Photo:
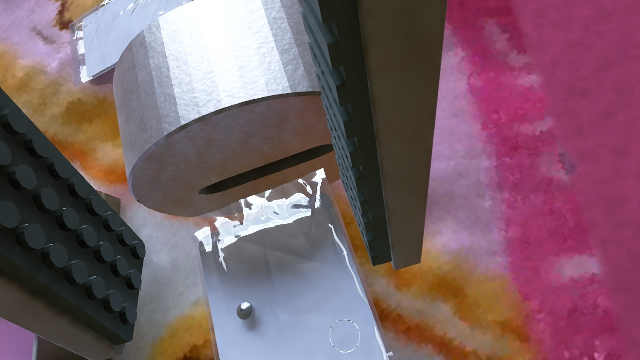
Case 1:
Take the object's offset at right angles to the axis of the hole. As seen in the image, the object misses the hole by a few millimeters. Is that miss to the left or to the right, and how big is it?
To the left, 5 mm
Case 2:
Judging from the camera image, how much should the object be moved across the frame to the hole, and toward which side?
5 mm toward the right
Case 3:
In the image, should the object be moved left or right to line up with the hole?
Right
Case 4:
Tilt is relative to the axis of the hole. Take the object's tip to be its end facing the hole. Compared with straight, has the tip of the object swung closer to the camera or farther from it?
farther
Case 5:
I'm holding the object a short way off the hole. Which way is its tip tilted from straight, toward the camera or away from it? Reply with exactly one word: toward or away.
away
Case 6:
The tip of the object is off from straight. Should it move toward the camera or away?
toward
